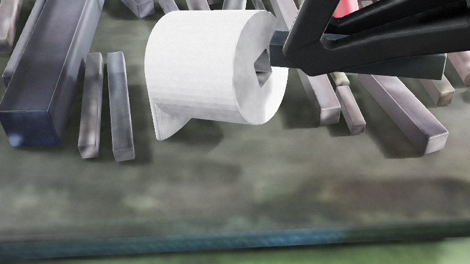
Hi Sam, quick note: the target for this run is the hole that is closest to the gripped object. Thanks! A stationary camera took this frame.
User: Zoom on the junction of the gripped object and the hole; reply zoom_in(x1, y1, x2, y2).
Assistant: zoom_in(190, 0, 330, 140)
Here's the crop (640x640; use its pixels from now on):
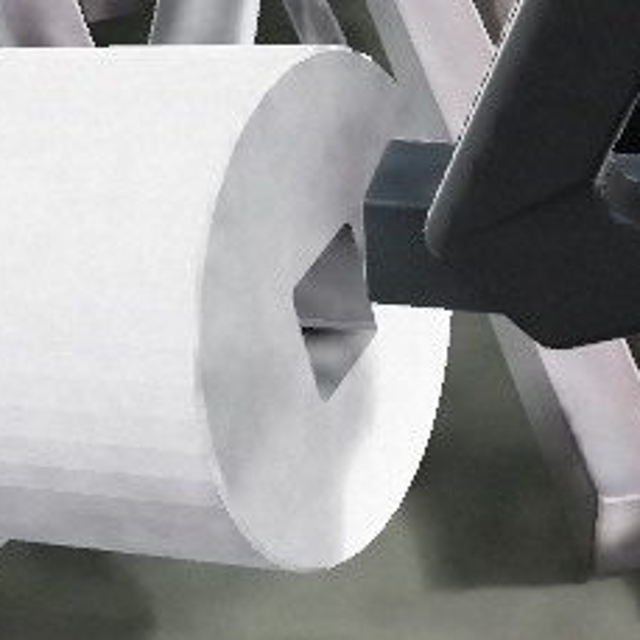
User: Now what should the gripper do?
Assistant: Tilt the gripped object's tail end 2° toward the top of the picture and 16° toward the viewer, pivoting on its leading end. Move the gripped object 7.5 mm toward the bottom of the picture and 4.5 mm away from the viewer. Then guide it straight in.
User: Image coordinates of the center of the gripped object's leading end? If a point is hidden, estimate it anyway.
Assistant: [375, 220]
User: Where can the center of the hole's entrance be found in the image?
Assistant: [336, 312]
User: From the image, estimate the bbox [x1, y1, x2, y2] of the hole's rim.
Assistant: [289, 217, 379, 407]
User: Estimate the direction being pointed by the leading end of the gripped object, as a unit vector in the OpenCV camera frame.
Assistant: [-0.96, -0.11, 0.26]
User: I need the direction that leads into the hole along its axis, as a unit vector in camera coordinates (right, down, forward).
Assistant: [-0.85, -0.11, 0.52]
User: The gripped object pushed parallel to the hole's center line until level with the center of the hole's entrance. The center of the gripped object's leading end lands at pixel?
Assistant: [313, 218]
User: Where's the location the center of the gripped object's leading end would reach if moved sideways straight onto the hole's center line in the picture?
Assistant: [396, 315]
